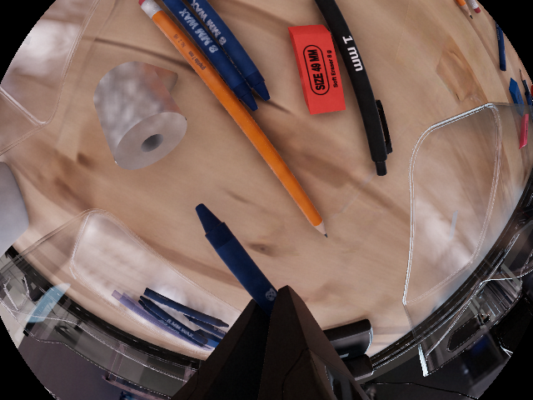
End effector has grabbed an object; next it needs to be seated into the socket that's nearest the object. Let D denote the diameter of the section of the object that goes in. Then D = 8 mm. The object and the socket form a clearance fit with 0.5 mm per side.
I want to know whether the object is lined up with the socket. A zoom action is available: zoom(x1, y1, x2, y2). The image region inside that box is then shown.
zoom(110, 90, 280, 260)
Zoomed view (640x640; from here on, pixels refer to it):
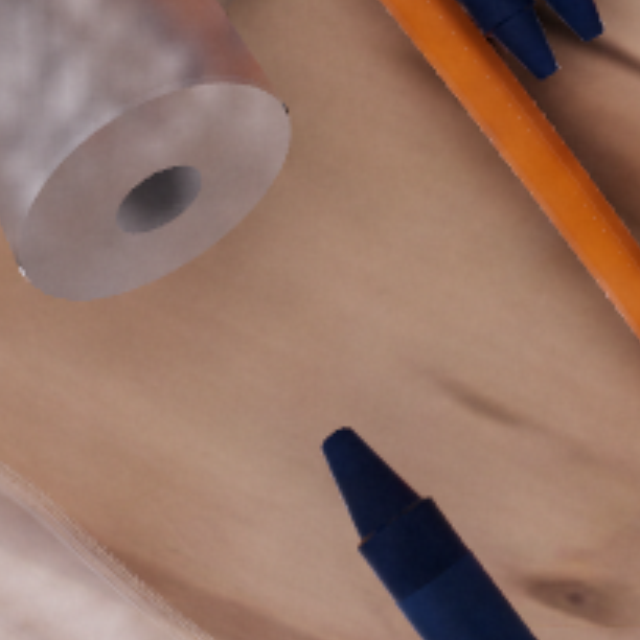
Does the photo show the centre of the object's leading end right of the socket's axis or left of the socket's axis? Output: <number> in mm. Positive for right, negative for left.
2.2
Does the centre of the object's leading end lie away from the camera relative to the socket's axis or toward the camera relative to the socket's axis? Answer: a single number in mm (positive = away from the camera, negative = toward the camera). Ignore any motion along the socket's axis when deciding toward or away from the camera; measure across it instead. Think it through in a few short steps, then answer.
Leading end at (333, 434), socket at (159, 200)
Gap along the axis ≈ 26.7 mm
Pushed straight in, it lands at (190, 206)
Its miss has a component of 21.8 px away from the camera
Scale that way ≈ 5.31 px/mm
Offset = 21.8 / 5.31 = 4.1 mm
=> 4.1
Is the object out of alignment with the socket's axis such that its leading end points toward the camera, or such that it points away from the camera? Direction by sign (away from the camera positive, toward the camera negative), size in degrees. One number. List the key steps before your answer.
If it were straight, the object would be seen about 80° from end-on
It's seen about 81° from end-on
Its tail end leans 81 - 80 = 1° away from the camera, so its leading end points toward the camera
=> -1
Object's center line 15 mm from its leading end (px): (432, 575)
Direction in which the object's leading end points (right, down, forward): [-0.58, -0.82, -0.02]
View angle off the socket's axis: 58 degrees
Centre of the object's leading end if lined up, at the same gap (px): (307, 442)
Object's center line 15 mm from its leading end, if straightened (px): (433, 575)
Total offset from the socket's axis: 4.7 mm
